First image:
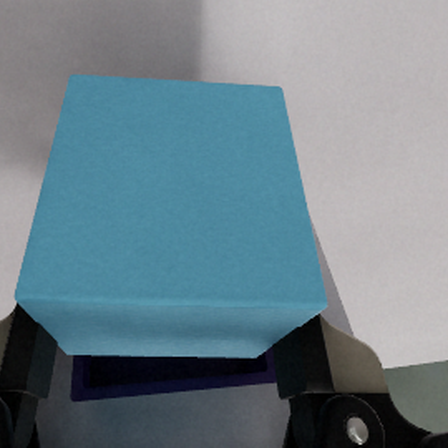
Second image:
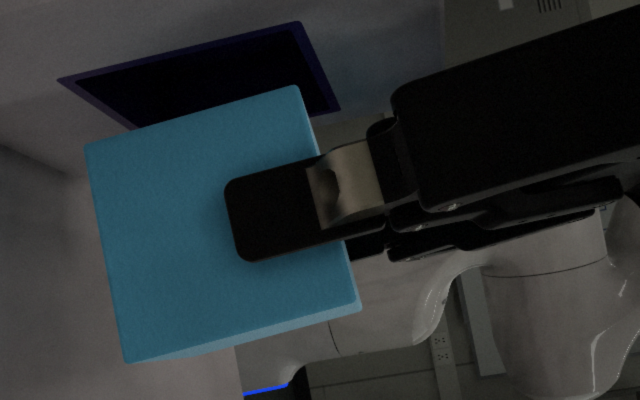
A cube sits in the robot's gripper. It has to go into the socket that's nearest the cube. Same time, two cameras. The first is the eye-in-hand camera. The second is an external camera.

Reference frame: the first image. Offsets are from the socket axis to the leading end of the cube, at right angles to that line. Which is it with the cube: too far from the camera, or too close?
Too far from the camera, 2.6 mm.
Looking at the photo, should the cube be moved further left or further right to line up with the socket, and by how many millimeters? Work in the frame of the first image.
Further right, 3.6 mm
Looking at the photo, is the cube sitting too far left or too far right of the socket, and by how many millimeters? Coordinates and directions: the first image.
Too far left, 3.6 mm
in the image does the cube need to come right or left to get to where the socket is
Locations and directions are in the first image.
right
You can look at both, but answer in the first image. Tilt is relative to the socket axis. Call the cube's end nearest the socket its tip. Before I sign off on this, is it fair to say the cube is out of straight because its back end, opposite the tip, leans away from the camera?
No
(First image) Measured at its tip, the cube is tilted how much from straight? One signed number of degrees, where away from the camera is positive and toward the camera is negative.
+6°
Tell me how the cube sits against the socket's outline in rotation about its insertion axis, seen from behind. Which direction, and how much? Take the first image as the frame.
Clockwise, 5 degrees
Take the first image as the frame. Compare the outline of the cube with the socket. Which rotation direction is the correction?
Counterclockwise
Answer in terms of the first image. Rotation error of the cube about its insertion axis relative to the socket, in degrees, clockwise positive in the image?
+5
